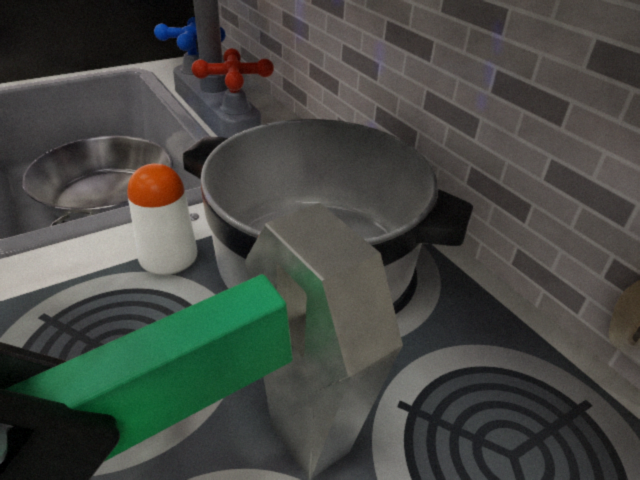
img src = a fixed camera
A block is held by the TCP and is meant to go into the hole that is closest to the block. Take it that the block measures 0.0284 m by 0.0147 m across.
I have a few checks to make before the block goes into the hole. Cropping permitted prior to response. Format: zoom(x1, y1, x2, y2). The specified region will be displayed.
zoom(50, 120, 410, 480)
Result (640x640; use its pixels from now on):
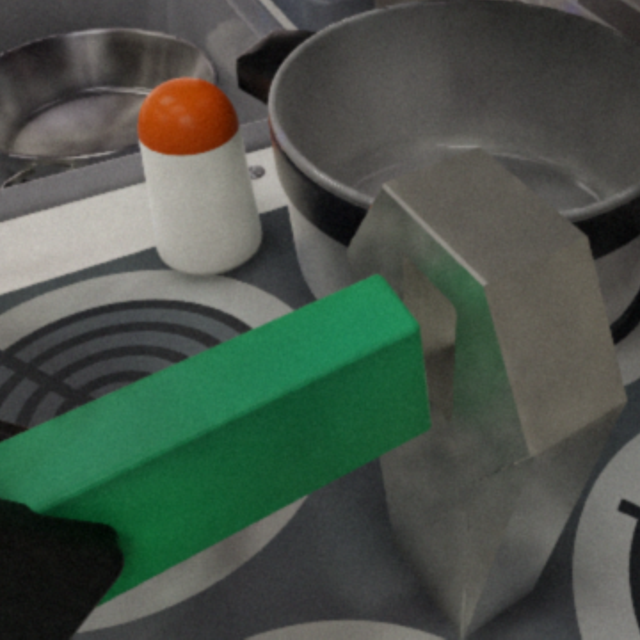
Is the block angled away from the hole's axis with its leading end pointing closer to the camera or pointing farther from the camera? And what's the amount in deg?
7° closer
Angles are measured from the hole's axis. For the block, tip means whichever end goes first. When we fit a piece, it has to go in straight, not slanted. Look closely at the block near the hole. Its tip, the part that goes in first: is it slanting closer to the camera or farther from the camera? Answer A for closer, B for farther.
A
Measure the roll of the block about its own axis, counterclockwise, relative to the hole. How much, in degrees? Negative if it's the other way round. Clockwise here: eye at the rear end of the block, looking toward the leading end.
0
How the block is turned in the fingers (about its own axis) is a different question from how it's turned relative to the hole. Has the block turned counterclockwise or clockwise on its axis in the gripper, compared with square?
clockwise
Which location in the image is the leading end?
[408, 351]
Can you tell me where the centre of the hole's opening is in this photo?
[427, 341]
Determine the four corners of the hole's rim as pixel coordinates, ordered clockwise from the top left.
[402, 252], [456, 308], [451, 425], [403, 369]
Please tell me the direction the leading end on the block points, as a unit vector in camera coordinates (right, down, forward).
[0.85, -0.37, 0.37]
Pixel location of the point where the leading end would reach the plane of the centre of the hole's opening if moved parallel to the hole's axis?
[428, 342]
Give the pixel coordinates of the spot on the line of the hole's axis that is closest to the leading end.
[407, 351]
